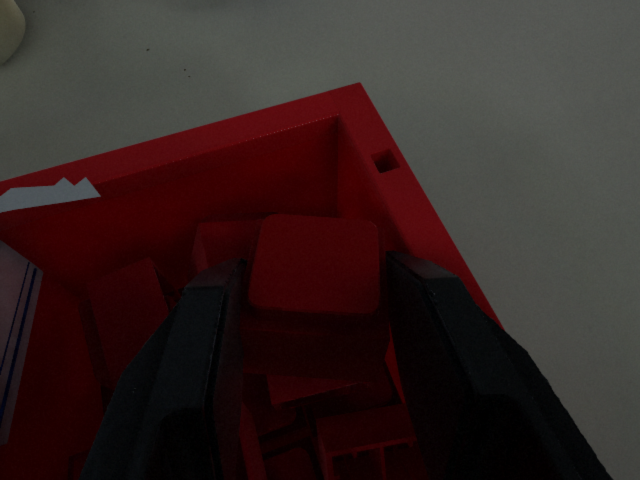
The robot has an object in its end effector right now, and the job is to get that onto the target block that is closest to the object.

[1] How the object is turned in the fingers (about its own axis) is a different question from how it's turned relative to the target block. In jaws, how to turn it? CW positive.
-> -8°
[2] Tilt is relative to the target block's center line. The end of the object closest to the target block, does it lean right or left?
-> It leans left.
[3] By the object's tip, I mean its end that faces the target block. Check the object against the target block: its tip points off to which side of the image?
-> Left
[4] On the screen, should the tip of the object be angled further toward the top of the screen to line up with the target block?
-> Yes
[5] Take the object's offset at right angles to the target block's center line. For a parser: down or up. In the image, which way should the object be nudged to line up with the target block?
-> down
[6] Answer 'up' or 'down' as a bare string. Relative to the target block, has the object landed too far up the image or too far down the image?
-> up
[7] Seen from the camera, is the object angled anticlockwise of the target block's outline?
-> No
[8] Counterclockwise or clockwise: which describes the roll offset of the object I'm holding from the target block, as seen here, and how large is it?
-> Clockwise, 17°.
